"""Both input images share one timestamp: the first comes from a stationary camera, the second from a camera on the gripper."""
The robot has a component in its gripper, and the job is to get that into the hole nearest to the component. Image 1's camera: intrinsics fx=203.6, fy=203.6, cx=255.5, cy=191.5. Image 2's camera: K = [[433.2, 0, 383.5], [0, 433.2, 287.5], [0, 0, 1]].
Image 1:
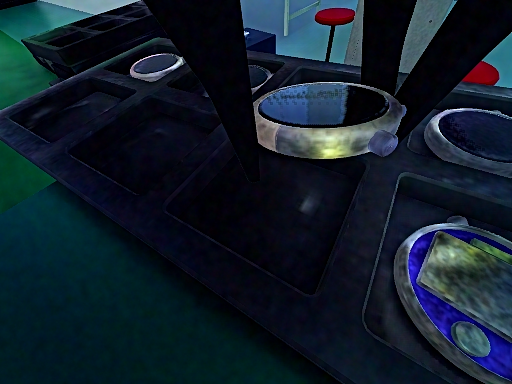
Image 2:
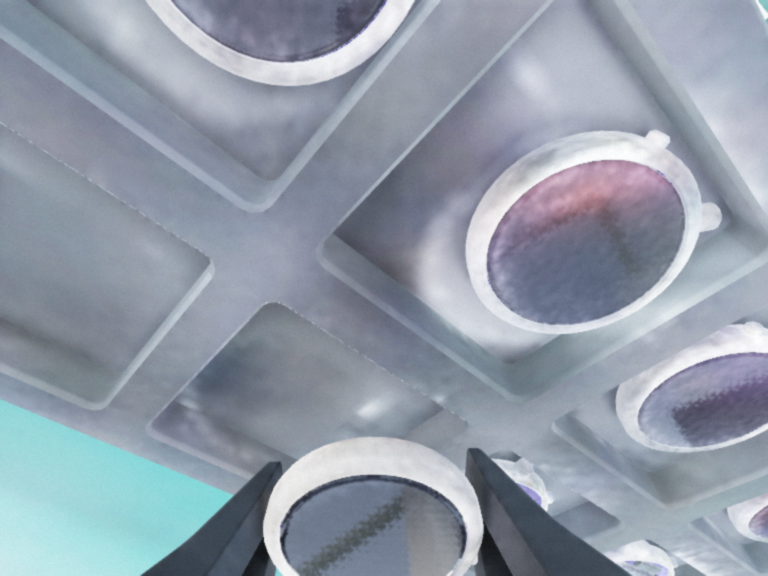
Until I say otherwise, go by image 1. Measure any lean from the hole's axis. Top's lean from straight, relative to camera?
12° away from the camera.
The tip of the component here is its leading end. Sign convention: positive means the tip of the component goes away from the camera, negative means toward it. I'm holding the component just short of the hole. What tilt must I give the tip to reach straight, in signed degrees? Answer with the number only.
12
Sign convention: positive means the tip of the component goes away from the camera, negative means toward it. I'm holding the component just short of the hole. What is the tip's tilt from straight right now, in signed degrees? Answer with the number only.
-12
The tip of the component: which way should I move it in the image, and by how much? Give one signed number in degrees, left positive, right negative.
3°
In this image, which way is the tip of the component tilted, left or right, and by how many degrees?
Right, 3 degrees
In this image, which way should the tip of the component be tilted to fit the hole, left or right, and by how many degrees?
Left, 3 degrees
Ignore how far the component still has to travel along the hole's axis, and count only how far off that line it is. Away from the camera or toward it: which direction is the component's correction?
Toward the camera.
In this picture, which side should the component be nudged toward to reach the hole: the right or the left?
It should be nudged toward the left.
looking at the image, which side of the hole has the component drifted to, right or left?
right
